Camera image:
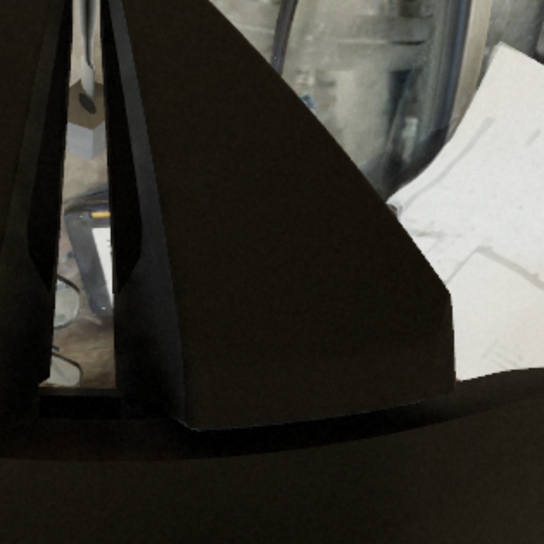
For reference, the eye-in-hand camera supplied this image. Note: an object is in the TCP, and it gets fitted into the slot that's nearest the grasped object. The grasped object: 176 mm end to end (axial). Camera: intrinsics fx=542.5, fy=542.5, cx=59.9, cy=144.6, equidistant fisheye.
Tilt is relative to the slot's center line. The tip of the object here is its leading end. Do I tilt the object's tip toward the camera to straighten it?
Yes.
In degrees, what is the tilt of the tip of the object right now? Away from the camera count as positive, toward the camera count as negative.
+4°
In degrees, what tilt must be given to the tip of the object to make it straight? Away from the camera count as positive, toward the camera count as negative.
-4°
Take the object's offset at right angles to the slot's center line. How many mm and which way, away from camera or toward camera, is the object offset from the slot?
4 mm away from the camera.
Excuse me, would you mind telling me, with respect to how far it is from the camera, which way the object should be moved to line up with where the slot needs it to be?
Nearer the camera
